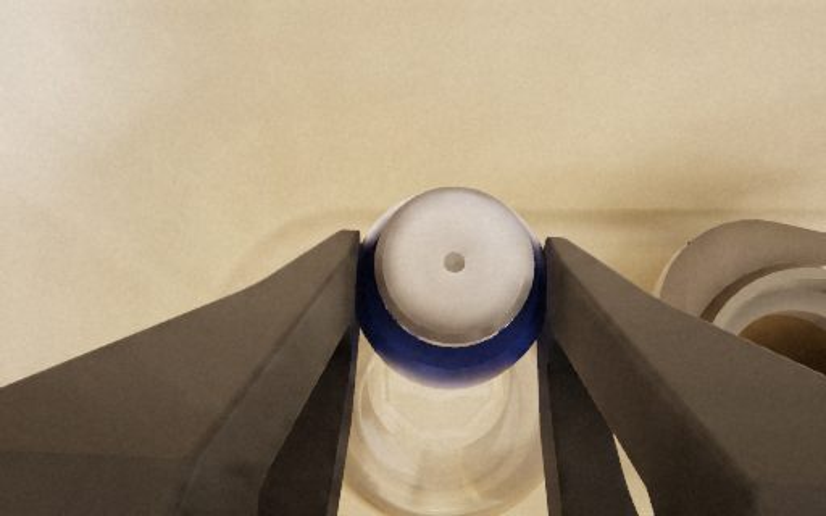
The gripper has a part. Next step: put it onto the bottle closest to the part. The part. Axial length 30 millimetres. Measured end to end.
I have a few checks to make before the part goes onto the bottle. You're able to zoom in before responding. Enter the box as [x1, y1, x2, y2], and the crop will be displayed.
[290, 96, 710, 516]
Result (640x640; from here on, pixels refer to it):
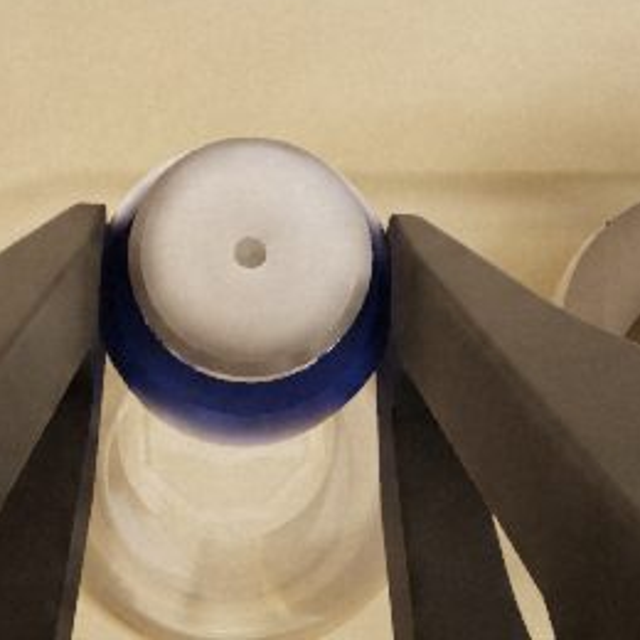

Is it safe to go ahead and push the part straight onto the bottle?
Not yet. Shift the part 2 mm left and 10 mm down in the image. Then slide it straight on.
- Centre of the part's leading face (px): [241, 308]
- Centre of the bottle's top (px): [225, 423]
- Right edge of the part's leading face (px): [380, 308]
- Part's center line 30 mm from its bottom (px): [250, 252]
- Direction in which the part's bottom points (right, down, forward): [0.02, 0.18, 0.98]
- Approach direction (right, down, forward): [0.03, 0.18, 0.98]

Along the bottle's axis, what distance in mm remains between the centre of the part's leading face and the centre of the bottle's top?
Hard to tell when looking along the axis: about 9 to 24 mm. A look from the side would settle it.
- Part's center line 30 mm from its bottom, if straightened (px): [246, 252]
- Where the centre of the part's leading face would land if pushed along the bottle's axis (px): [240, 324]
